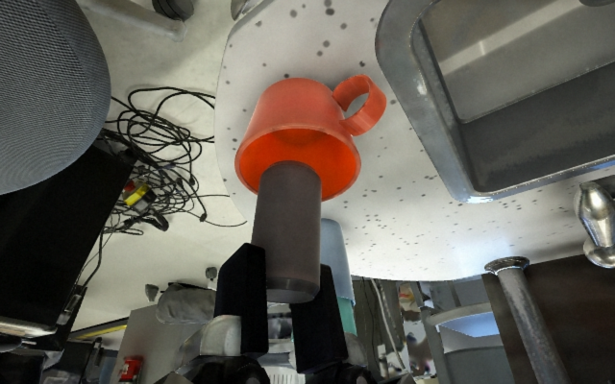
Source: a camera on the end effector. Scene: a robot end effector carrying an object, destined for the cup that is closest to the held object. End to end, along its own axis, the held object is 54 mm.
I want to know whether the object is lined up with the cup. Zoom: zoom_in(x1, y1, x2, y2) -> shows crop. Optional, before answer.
zoom_in(110, 74, 420, 384)
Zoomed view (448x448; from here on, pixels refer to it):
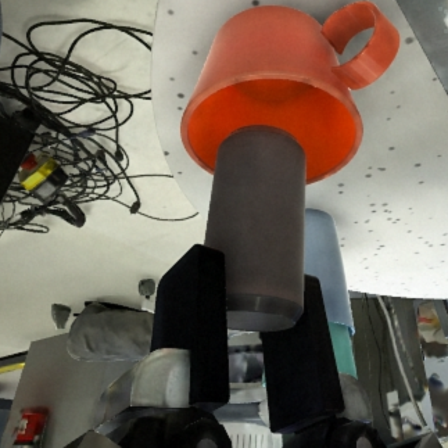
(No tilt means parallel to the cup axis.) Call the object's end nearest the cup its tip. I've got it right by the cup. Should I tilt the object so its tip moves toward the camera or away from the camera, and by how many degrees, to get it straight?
Tip away from the camera, 4°
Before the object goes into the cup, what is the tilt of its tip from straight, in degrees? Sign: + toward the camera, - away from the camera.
+4°
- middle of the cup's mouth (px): (272, 141)
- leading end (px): (262, 147)
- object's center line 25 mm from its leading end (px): (256, 219)
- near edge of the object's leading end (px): (262, 123)
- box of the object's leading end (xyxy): [223, 123, 301, 167]
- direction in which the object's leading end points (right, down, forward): [0.04, -0.86, 0.52]
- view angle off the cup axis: 51 degrees
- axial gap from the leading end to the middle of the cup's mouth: 3 mm
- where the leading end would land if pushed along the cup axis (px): (262, 140)
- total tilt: 5 degrees
